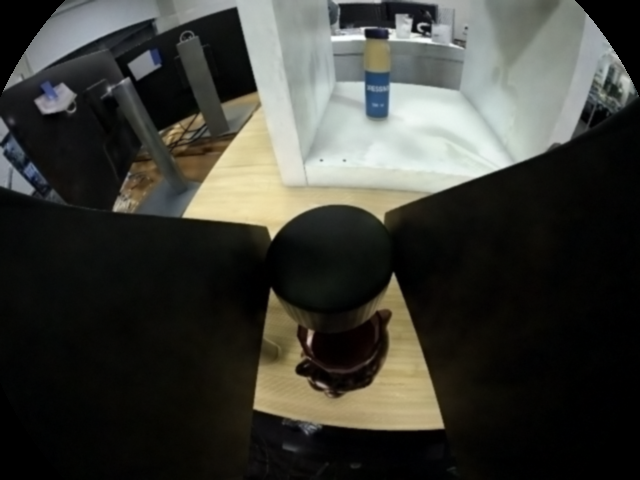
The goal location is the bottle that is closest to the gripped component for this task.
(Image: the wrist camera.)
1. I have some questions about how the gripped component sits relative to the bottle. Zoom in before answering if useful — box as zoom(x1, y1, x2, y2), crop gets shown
zoom(220, 190, 470, 440)
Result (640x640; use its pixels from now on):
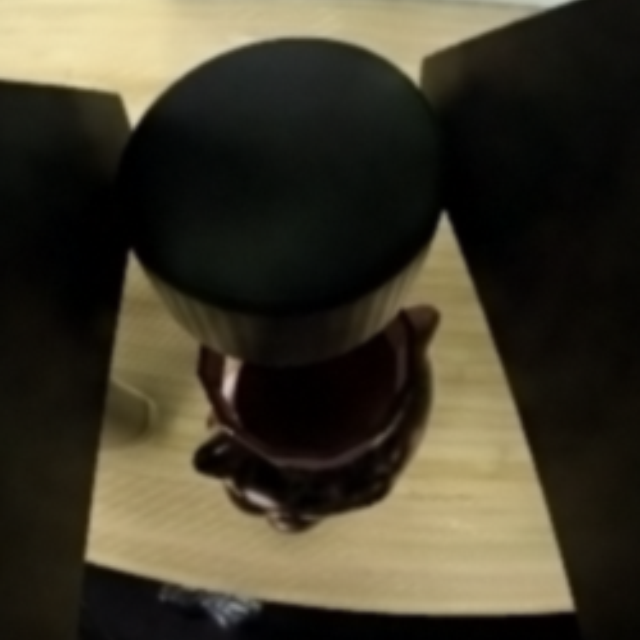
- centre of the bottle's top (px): (305, 352)
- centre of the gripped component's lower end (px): (286, 228)
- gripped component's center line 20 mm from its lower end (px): (276, 148)
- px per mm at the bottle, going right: 6.6
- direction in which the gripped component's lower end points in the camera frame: [0.10, 0.57, 0.81]
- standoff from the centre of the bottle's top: 17 mm
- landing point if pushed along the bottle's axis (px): (294, 277)
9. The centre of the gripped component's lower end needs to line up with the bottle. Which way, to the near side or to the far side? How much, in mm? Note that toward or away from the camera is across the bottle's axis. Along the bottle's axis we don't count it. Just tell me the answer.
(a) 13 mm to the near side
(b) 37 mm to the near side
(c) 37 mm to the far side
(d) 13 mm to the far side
a
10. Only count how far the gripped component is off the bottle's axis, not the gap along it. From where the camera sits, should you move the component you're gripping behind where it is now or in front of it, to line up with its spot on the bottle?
In front
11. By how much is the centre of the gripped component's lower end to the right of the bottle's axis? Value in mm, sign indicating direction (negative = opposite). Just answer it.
0
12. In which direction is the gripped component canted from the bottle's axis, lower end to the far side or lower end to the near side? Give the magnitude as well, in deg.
far side, 1°
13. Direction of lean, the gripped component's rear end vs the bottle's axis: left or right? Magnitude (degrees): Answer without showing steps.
0°
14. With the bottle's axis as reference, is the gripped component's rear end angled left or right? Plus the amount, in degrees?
0°
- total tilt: 1°
